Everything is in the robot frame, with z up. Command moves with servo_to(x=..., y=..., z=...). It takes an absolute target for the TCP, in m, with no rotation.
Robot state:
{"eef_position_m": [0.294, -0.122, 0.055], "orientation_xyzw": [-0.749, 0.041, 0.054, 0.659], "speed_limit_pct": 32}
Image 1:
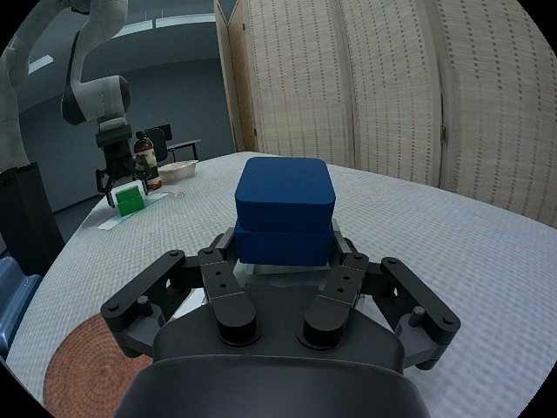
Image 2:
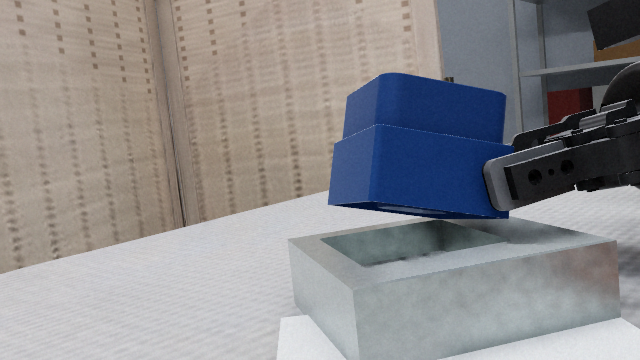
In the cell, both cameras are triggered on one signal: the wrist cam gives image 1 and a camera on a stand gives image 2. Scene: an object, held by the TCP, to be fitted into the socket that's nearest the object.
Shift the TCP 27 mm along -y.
servo_to(x=0.294, y=-0.149, z=0.055)

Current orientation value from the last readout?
[-0.749, 0.041, 0.054, 0.659]
